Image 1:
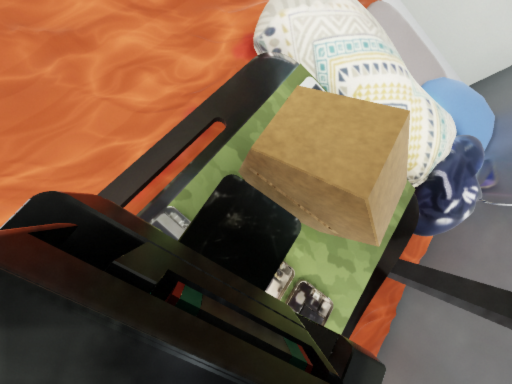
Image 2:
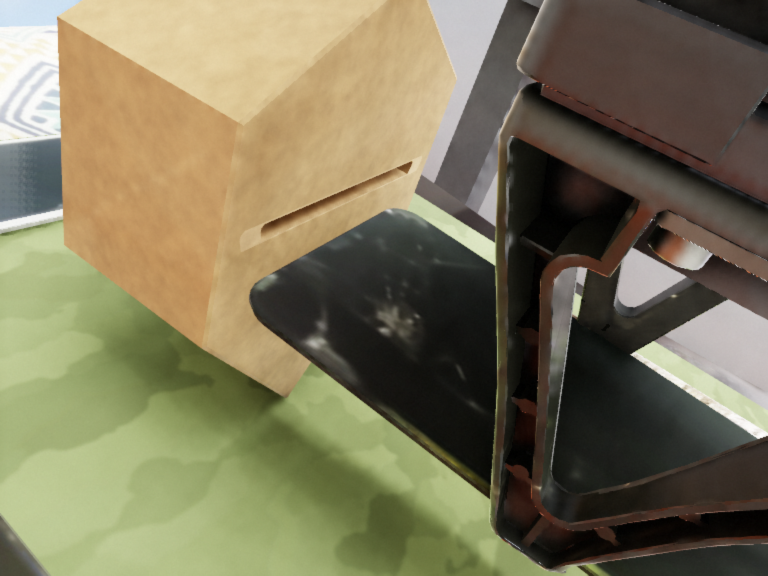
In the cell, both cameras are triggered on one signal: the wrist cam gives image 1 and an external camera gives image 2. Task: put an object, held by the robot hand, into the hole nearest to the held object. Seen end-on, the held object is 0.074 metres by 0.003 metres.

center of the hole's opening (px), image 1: [295, 202]
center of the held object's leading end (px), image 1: [268, 197]
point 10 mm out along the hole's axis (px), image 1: [289, 213]
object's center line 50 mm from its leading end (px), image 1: [231, 254]
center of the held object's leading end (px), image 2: [331, 242]
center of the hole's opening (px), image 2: [349, 194]
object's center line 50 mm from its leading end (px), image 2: [493, 355]
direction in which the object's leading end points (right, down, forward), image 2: [-0.80, -0.56, 0.22]
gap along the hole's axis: 8.5 mm
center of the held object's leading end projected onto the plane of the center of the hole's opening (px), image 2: [305, 226]
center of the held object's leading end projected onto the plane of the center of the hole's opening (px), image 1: [274, 189]
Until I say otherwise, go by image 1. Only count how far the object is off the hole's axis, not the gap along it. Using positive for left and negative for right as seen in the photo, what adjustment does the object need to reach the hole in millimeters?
-19.5 mm
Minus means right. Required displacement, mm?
-19.5 mm
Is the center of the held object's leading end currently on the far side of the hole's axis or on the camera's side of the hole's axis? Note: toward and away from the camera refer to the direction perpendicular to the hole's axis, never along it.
camera's side
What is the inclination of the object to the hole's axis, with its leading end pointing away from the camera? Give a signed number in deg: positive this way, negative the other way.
-4
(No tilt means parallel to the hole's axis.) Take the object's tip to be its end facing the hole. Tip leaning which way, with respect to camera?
Toward the camera.
